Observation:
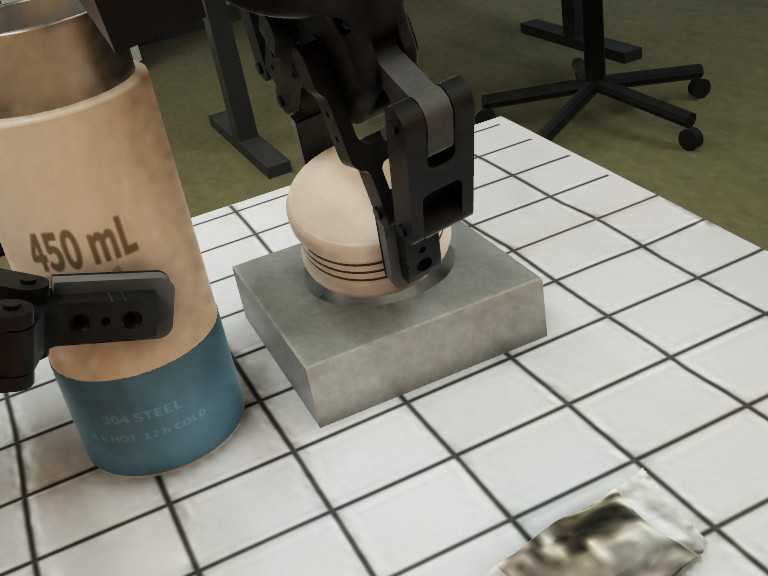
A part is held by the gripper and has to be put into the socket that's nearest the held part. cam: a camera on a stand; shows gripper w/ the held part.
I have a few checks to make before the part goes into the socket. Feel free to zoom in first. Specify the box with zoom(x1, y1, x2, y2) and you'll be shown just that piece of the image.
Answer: zoom(260, 130, 530, 400)
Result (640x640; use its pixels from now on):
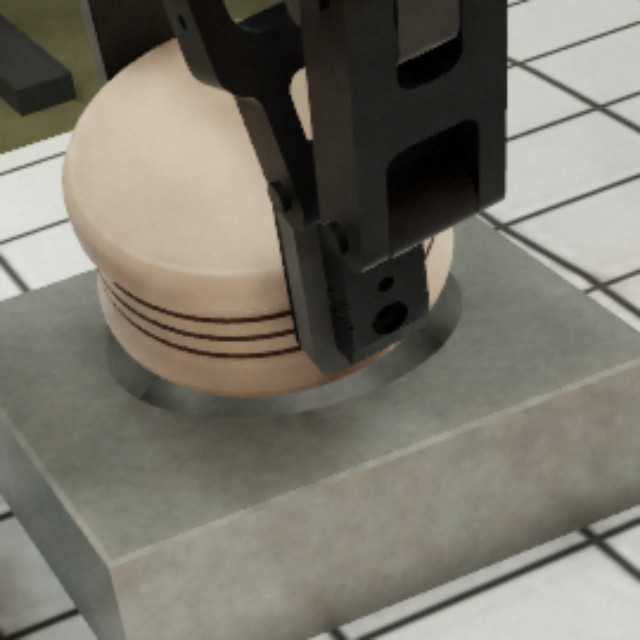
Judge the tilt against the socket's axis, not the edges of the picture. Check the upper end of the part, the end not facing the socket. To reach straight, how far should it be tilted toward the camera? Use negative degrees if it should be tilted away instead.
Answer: -20°
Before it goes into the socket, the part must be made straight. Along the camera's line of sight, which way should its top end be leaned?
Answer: Away from the camera
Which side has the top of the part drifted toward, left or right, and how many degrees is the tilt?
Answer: Left, 3°
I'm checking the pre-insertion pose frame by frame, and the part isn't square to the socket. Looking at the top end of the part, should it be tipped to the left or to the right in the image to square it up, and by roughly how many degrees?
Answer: To the right, about 3°
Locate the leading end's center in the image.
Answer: (275, 257)
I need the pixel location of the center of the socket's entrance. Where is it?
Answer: (282, 321)
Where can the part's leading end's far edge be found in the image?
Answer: (249, 136)
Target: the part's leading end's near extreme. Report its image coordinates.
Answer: (303, 392)
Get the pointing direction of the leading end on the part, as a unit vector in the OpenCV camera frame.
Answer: [0.17, 0.62, 0.76]
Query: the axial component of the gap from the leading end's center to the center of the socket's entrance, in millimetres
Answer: 13.0 mm
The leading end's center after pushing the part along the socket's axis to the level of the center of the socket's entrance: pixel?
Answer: (286, 320)
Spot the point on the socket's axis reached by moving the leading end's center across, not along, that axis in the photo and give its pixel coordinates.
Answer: (271, 259)
